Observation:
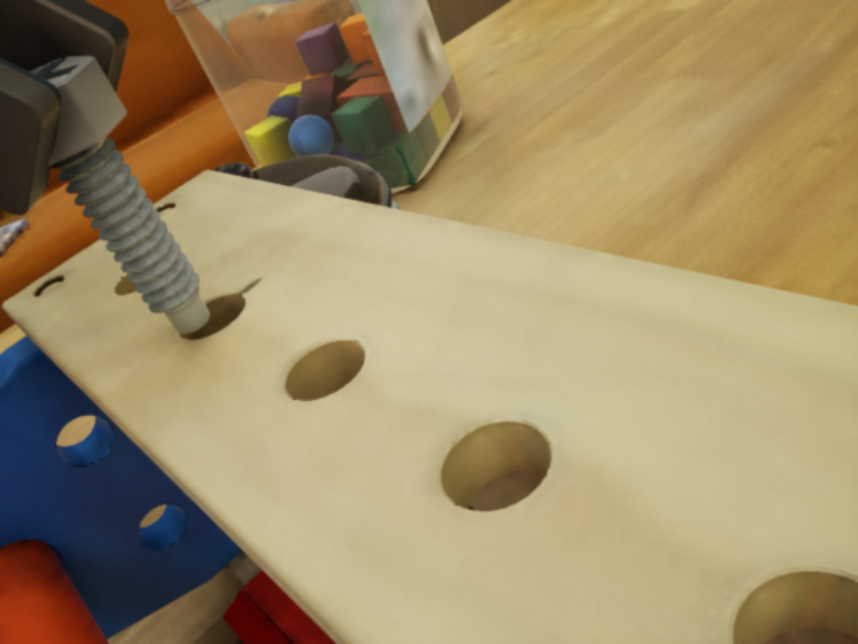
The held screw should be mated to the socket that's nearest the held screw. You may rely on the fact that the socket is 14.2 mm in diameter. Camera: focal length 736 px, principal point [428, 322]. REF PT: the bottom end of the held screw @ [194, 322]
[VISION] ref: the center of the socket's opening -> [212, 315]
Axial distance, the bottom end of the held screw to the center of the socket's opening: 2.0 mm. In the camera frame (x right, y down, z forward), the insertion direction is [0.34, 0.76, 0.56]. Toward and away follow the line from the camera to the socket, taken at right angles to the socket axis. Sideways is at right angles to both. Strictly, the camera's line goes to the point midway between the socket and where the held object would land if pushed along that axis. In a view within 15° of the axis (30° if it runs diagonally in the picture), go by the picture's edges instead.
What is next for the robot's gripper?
Tilt the held screw's back end 4° away from the viewer, pivoting on its leading end. Move the held screw 3.9 mm to the right and 2.6 mm away from the viewer. Then push it straight in.
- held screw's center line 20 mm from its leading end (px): [140, 241]
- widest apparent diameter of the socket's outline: 72 px
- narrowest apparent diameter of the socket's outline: 30 px
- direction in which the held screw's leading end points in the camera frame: [0.29, 0.74, 0.61]
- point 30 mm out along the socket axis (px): [129, 189]
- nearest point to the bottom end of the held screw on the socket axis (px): [207, 307]
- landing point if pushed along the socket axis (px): [199, 330]
